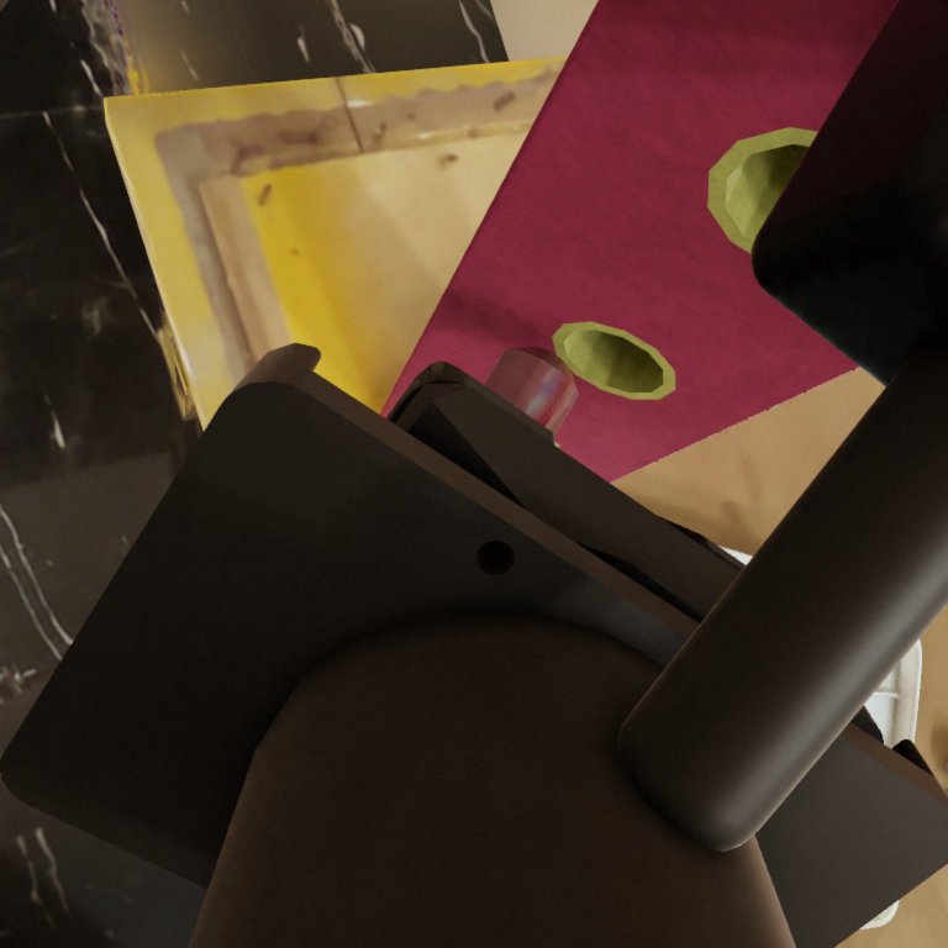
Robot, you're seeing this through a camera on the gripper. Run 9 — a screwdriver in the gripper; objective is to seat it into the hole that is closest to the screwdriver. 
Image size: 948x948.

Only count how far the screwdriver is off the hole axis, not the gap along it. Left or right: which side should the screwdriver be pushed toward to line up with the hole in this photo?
right
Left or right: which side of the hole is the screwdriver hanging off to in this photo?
left
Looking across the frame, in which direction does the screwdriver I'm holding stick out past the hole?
To the left.
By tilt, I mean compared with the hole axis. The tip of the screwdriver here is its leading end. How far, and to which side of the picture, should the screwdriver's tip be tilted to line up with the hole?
5° to the left
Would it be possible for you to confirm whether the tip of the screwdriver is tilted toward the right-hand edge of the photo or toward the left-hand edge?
It is tilted toward the right-hand edge.
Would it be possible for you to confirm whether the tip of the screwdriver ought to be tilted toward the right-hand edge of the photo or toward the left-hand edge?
It ought to be tilted toward the left-hand edge.
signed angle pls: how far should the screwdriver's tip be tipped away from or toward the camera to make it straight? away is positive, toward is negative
+8°
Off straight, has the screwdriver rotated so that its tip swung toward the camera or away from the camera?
Toward the camera
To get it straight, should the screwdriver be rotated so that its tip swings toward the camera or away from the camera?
Away from the camera
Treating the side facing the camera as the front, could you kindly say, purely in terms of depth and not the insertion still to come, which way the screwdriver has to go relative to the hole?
Toward the back
